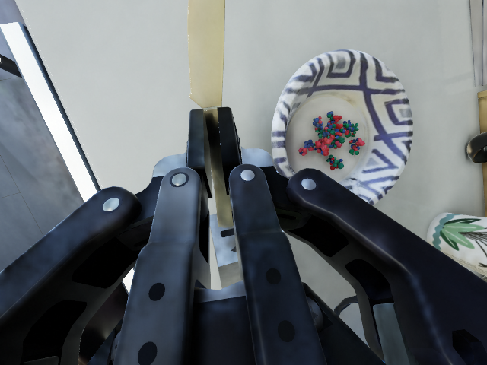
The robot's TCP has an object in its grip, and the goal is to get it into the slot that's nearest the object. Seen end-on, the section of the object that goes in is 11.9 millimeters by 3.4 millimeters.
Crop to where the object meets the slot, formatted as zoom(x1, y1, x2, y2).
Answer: zoom(200, 170, 300, 270)
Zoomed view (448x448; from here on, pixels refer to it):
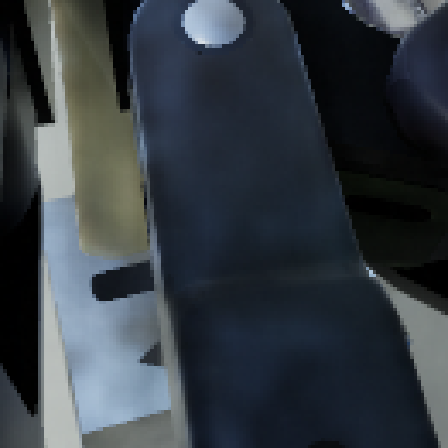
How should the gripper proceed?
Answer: Tilt the object's rear end 9 degrees towards the camera, pivoting on its leading end. Turn it 11 degrees counterclockwise, as seen from its rear end. Move the object 2.1 mm right and 2.8 mm away from the camera. Then push it straight in.
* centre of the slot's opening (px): x=132, y=279
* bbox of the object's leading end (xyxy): [87, 246, 149, 263]
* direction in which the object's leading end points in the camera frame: [0.02, 0.84, 0.55]
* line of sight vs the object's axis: 44 degrees
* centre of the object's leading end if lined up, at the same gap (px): x=130, y=239
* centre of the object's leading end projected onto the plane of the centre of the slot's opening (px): x=121, y=294
